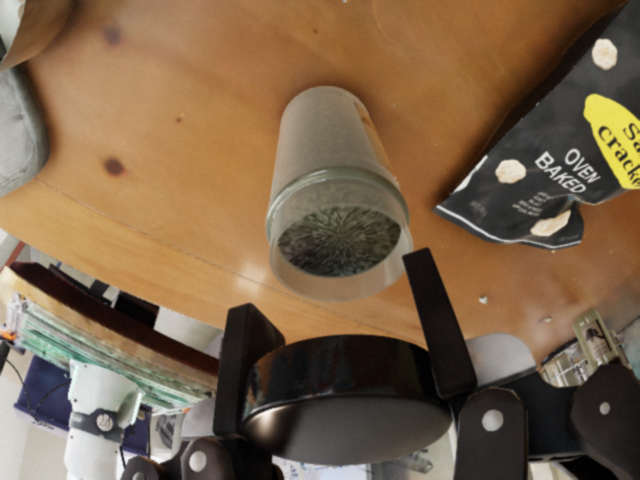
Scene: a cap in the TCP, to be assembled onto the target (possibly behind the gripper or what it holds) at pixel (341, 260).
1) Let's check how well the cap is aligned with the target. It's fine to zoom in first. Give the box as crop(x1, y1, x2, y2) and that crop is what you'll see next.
crop(110, 100, 490, 480)
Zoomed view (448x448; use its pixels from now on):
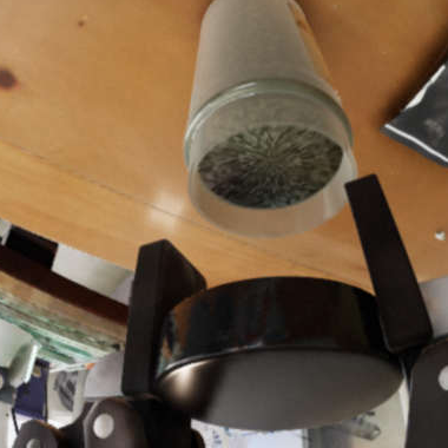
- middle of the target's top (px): (273, 189)
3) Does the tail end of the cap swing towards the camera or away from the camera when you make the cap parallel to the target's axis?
away
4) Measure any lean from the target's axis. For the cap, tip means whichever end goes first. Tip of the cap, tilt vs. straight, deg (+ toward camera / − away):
-9°
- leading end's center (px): (277, 343)
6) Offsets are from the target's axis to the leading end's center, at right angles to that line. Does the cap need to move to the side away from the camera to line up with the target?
No
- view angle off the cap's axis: 62°
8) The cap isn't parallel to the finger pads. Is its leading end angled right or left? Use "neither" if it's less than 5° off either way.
neither
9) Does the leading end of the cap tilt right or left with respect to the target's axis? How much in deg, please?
2° right
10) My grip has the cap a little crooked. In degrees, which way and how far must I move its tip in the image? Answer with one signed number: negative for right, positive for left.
2°
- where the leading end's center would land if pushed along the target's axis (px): (265, 208)
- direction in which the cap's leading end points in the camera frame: [0.02, -0.58, 0.82]
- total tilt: 9°
